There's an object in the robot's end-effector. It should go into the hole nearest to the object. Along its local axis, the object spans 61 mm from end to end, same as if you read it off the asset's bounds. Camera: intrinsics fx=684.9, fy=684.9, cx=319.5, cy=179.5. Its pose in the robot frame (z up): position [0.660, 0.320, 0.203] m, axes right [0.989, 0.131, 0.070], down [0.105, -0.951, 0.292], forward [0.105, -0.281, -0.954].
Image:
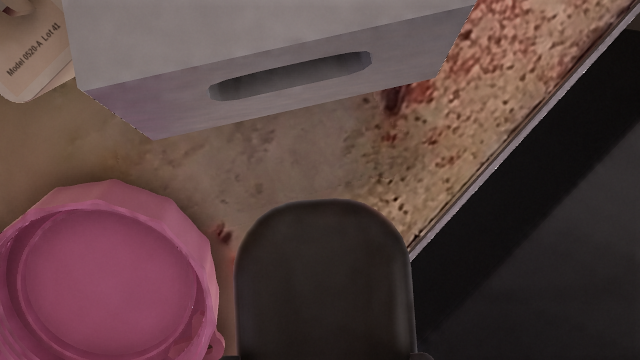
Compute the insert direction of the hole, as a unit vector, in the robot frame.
[-0.30, 0.86, -0.42]
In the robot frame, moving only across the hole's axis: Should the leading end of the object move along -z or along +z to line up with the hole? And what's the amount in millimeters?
8.7 mm -z
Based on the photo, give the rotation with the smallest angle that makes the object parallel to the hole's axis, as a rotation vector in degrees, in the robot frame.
[-2, 3, 8]
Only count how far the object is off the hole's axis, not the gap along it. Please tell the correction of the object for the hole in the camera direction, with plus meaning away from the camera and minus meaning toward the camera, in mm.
+9.6 mm
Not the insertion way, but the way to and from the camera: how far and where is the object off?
9.6 mm too close to the camera
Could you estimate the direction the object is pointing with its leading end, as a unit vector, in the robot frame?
[-0.15, 0.90, -0.40]
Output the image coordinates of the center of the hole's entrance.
(290, 76)
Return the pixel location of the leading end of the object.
(317, 200)
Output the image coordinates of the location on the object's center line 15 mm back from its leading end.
(323, 292)
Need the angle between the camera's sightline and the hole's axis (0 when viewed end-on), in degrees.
74
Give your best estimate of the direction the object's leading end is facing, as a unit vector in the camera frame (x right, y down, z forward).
[-0.06, -0.99, 0.12]
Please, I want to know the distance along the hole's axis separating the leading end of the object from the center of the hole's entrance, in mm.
24.4
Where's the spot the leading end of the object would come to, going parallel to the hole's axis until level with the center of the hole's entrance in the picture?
(286, 61)
